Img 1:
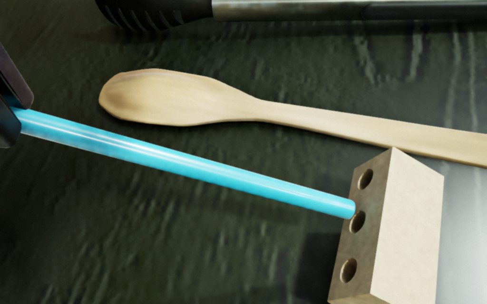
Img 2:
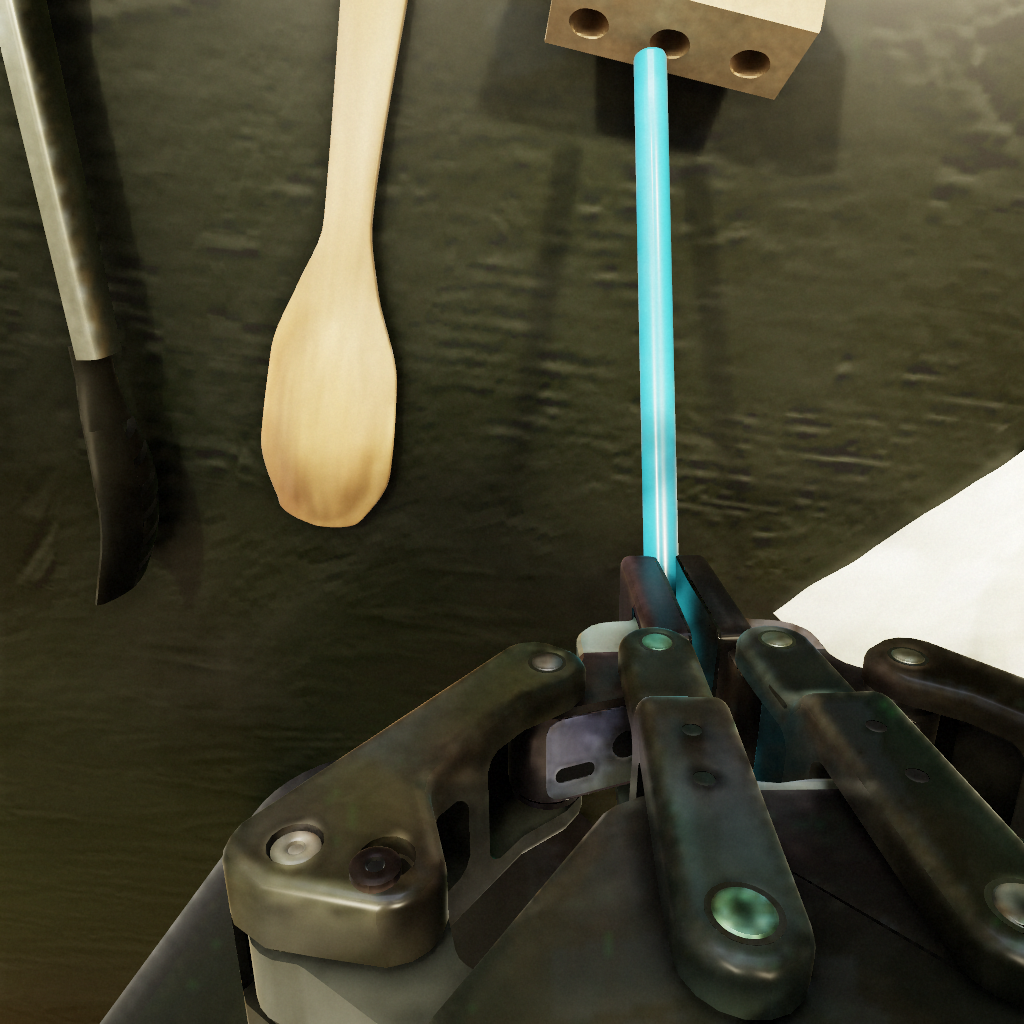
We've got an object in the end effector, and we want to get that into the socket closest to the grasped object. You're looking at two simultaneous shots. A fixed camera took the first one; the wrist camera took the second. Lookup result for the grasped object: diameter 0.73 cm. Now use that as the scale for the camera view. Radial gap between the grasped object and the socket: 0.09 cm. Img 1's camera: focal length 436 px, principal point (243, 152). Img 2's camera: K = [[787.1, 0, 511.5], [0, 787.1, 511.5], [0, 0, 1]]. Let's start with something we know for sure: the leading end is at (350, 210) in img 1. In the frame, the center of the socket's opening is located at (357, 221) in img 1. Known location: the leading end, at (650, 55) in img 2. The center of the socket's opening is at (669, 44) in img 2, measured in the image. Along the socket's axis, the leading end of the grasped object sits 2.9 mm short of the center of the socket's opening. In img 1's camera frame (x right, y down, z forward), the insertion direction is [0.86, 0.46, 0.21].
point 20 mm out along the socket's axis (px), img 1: (311, 197)
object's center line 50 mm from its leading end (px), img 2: (654, 274)
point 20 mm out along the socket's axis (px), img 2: (653, 127)
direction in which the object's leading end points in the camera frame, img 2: [-0.01, -1.00, 0.07]
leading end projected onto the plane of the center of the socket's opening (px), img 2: (652, 43)
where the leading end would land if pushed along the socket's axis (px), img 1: (357, 213)

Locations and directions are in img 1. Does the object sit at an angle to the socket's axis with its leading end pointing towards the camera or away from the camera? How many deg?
away, 5 deg

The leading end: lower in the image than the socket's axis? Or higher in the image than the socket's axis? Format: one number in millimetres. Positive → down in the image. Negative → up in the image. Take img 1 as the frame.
-2.7

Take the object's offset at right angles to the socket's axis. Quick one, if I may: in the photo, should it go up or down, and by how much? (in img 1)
Down, 2.7 mm

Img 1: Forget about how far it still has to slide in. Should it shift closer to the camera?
Yes

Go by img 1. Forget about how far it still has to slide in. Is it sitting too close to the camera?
No

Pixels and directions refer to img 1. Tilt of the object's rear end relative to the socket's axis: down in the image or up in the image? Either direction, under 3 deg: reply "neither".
down
